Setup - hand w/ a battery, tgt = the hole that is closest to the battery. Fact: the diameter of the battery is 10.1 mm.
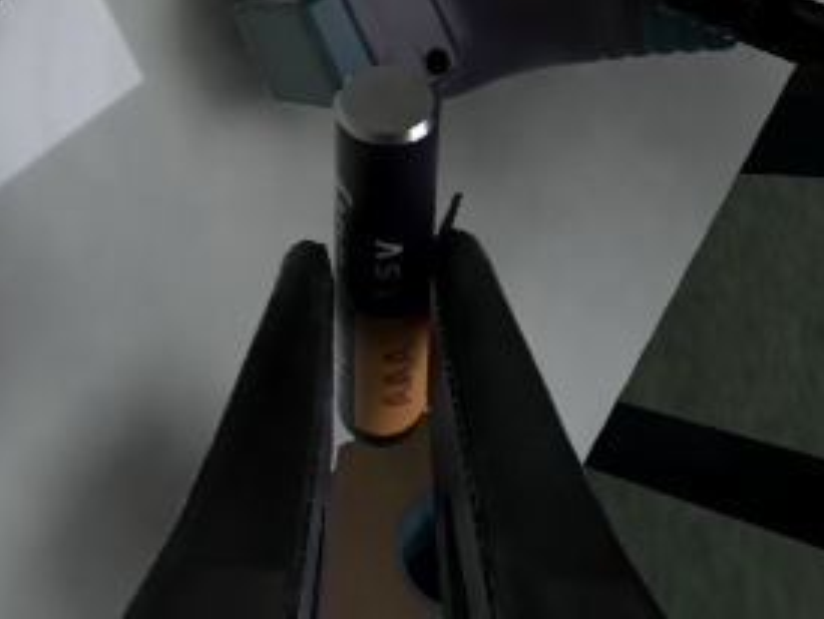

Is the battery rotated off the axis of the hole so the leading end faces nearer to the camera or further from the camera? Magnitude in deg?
Nearer, 2°
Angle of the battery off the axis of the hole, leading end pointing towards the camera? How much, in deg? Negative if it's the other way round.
2
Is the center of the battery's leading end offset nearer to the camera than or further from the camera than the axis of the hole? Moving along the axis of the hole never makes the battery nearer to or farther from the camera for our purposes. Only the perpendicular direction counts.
Further
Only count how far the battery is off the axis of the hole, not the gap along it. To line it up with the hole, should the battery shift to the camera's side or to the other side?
the camera's side
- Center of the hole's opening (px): (447, 546)
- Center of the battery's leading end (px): (380, 407)
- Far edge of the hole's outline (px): (447, 494)
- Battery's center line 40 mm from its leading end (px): (386, 133)
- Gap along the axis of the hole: 19 mm
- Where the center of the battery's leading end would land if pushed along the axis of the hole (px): (379, 507)
